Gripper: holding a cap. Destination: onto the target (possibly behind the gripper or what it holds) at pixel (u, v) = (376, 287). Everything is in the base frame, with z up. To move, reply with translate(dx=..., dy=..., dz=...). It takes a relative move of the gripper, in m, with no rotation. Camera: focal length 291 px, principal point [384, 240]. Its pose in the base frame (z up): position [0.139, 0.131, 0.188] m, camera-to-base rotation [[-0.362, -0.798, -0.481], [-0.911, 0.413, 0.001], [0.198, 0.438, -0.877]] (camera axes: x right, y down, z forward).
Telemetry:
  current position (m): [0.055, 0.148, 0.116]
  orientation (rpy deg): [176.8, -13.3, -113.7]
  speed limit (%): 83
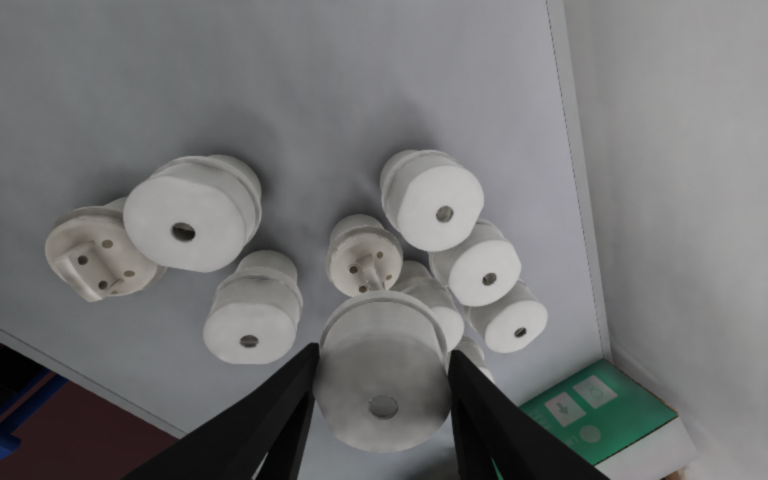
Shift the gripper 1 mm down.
translate(dx=0.000, dy=0.000, dz=-0.001)
